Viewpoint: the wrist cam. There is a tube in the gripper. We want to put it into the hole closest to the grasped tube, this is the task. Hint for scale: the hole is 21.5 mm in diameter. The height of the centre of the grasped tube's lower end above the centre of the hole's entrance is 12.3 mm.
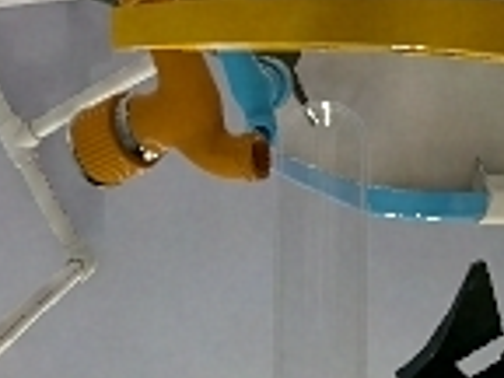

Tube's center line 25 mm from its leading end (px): (321, 215)
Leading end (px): (322, 104)
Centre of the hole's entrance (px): (295, 46)
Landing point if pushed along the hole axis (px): (325, 47)
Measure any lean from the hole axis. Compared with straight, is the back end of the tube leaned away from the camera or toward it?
Toward the camera
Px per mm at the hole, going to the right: 4.8
